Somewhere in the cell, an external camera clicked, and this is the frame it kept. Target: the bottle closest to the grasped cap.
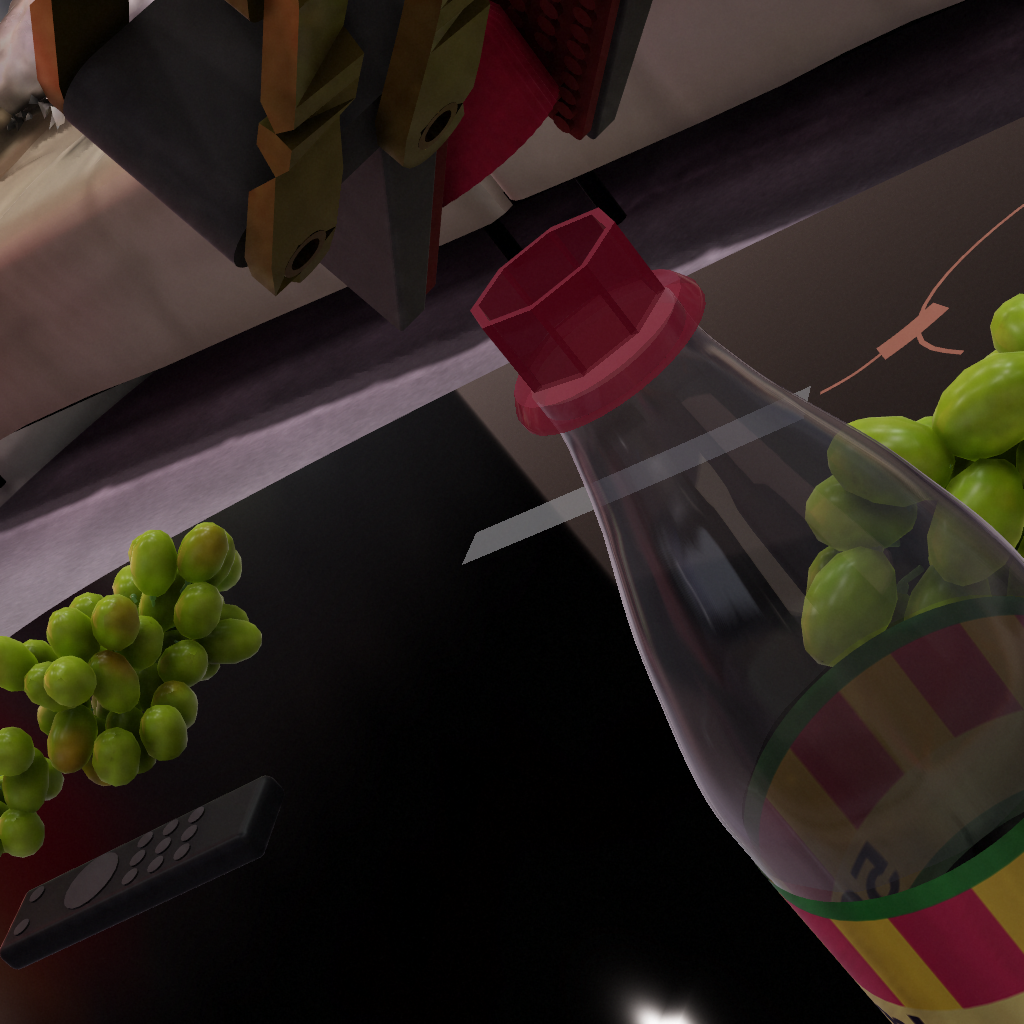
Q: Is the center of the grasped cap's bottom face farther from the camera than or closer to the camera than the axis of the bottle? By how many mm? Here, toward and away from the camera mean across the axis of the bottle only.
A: closer, 3.3 mm
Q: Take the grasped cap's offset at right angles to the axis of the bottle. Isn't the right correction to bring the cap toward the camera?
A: No
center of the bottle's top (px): (541, 267)
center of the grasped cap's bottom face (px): (466, 154)
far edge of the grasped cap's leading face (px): (450, 133)
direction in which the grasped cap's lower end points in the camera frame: [0.59, 0.71, 0.39]
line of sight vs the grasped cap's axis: 76°
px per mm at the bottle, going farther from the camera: 2.2
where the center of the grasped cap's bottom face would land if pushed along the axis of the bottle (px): (553, 266)
